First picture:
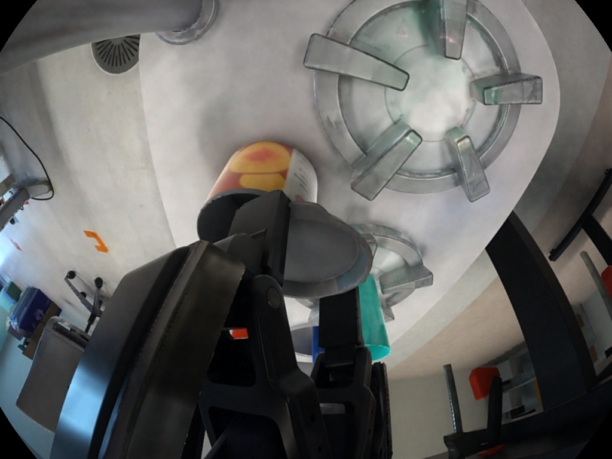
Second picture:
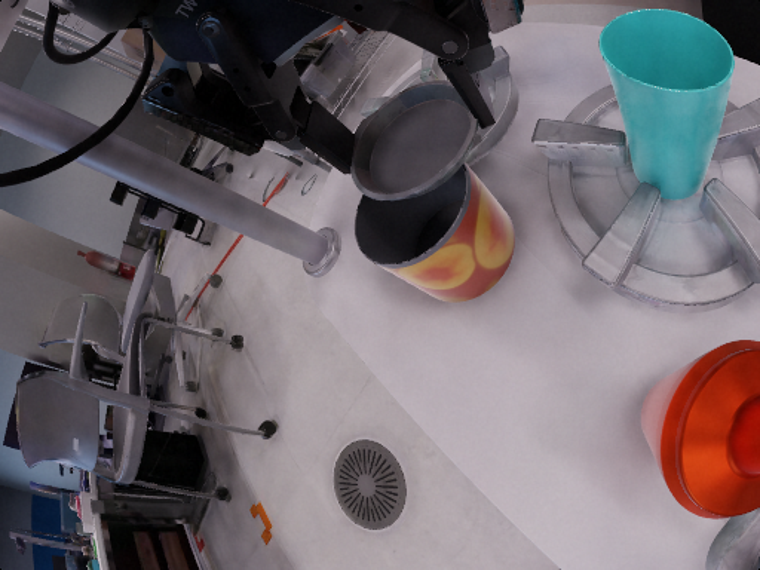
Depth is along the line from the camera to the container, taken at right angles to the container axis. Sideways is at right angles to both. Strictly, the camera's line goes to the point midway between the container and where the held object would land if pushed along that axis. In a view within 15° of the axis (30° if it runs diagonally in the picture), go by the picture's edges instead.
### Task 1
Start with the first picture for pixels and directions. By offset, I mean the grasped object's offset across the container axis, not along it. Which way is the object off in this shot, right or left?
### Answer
It's off to the right.
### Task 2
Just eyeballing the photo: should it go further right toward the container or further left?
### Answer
It should go further left.
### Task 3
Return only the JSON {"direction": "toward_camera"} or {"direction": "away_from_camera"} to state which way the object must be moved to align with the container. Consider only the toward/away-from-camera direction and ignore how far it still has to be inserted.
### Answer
{"direction": "away_from_camera"}
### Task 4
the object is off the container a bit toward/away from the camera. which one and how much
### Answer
toward, 7 mm
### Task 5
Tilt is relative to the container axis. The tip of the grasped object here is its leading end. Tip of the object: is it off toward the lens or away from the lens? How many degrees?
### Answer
Toward the lens, 4°
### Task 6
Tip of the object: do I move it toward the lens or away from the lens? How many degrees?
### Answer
Away from the lens, 4°
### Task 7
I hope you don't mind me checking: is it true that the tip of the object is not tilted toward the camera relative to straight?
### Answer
No
